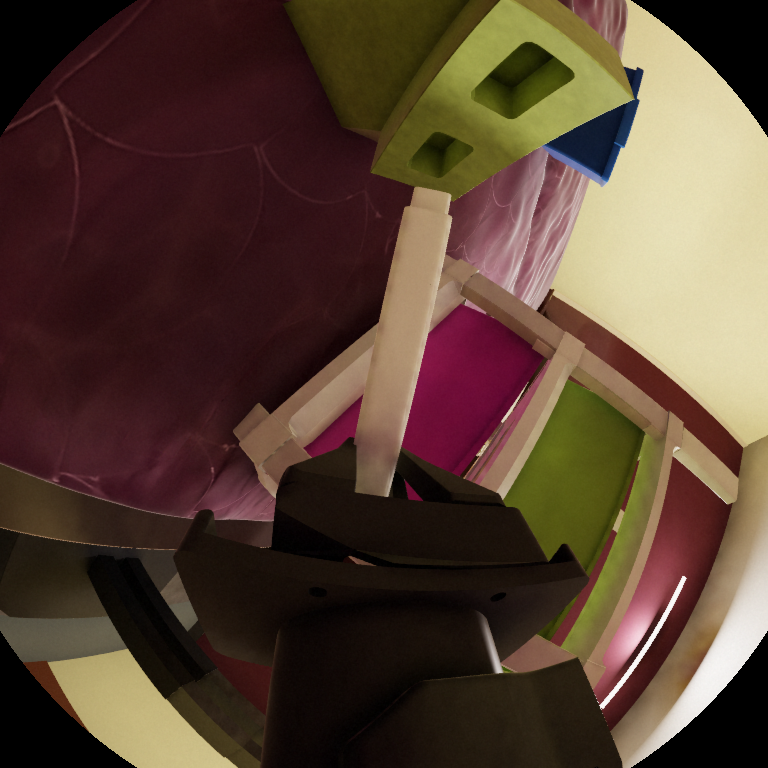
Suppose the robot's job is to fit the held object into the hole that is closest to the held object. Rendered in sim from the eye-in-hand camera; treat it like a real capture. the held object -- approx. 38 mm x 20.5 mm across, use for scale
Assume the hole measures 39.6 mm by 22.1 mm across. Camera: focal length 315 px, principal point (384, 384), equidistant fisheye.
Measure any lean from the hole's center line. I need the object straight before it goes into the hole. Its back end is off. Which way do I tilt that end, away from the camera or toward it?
Toward the camera.

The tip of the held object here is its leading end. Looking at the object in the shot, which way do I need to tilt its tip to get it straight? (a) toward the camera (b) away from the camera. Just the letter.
b

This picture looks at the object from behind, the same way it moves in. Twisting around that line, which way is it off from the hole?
Counterclockwise.

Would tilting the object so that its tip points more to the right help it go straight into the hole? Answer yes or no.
no

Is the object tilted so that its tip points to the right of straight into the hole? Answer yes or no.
yes

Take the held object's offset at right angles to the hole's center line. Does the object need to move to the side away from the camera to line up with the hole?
Yes

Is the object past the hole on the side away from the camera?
No
